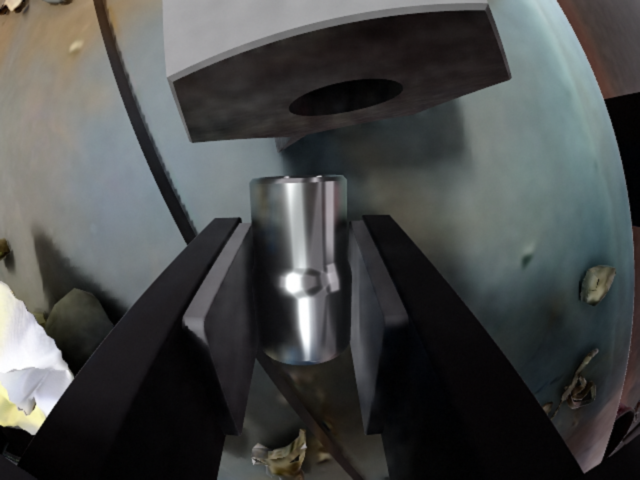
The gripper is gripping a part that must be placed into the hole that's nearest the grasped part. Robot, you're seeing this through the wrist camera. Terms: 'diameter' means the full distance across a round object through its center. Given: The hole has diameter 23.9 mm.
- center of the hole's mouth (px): (346, 99)
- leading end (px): (297, 176)
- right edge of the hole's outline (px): (401, 91)
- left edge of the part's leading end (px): (250, 178)
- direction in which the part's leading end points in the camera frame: [-0.02, -0.97, -0.24]
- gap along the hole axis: 14 mm
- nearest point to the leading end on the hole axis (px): (359, 164)

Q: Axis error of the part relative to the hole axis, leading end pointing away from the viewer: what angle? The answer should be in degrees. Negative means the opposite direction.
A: -3

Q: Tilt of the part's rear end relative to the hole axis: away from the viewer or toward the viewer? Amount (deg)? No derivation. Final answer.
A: away, 3°

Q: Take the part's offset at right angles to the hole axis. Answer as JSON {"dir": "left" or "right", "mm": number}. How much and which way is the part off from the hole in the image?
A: {"dir": "left", "mm": 13}

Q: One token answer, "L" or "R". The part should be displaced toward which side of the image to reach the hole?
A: R

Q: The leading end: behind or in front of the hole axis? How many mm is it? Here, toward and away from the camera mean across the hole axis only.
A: in front, 1 mm

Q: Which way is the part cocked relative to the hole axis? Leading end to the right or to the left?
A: right
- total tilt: 10°
